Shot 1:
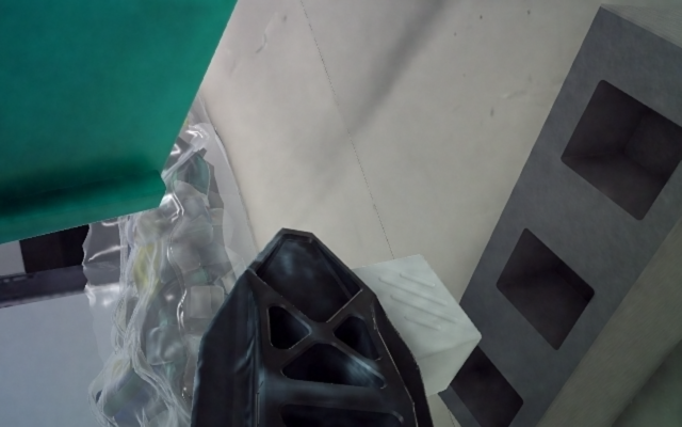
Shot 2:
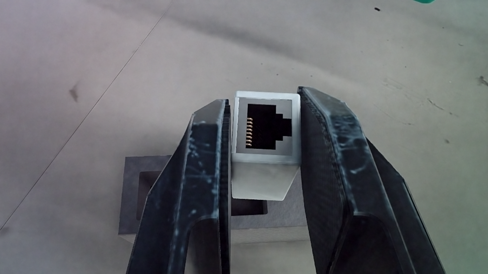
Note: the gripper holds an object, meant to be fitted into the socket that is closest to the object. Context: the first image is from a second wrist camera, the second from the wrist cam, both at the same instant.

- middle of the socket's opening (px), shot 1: (540, 288)
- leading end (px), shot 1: (434, 321)
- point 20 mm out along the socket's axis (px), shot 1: (472, 307)
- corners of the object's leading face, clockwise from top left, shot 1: (422, 251), (485, 336), (446, 390), (392, 308)
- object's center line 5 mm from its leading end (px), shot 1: (412, 327)
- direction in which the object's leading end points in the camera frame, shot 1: [0.85, -0.13, 0.51]
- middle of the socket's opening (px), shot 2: (244, 190)
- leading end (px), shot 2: (258, 171)
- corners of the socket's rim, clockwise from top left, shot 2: (222, 168), (264, 166), (267, 214), (223, 216)
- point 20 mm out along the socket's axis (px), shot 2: (245, 175)
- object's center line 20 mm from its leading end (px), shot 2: (262, 148)
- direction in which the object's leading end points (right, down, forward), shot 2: [-0.02, 0.41, 0.91]
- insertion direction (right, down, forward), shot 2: [-0.02, 0.42, 0.91]
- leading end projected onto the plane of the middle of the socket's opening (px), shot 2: (254, 197)
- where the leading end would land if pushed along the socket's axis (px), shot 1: (559, 286)
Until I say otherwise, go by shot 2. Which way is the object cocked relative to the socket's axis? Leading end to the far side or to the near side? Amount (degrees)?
1 degree to the far side
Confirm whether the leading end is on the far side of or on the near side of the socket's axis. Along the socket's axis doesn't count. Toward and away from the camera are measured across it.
near side
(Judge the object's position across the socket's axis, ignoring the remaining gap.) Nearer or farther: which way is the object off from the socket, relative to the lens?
Nearer
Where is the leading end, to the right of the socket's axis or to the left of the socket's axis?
right
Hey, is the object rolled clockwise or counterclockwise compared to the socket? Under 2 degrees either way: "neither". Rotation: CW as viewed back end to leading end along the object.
clockwise
